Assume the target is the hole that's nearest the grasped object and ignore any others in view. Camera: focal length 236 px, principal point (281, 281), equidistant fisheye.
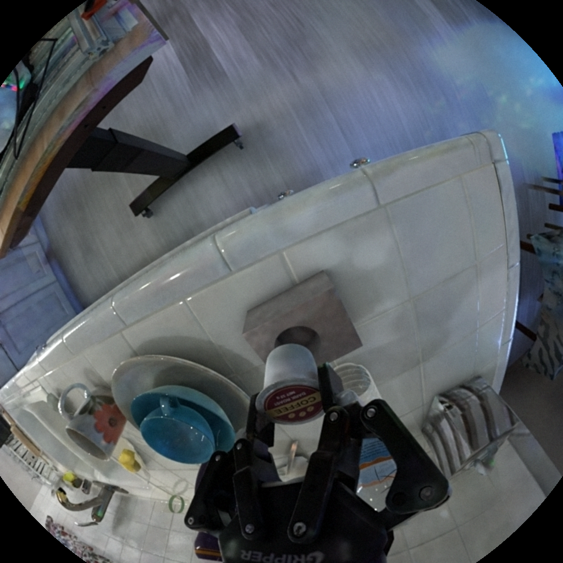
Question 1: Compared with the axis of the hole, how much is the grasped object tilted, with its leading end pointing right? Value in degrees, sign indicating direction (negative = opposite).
-0.6
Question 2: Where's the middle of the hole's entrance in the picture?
(298, 346)
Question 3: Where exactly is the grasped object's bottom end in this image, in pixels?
(290, 361)
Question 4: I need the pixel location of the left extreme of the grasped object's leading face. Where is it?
(267, 363)
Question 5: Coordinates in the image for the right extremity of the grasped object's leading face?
(313, 358)
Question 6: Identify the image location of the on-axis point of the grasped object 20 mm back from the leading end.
(291, 378)
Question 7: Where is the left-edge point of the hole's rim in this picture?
(274, 348)
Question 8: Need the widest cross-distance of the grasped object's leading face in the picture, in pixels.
46
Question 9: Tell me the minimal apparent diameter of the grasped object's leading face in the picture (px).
34
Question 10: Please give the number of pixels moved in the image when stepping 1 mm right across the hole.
1.1
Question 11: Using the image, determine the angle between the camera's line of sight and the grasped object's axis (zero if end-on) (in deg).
41.3
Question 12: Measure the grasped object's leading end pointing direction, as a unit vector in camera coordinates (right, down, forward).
[-0.04, -0.37, 0.93]
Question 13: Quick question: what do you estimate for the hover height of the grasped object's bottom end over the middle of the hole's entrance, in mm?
20
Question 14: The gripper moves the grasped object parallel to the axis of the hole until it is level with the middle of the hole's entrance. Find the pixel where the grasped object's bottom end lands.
(288, 346)
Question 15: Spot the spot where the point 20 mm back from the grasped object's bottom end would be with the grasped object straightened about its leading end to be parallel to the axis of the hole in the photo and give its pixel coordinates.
(291, 378)
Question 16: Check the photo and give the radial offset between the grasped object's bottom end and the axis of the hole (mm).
8
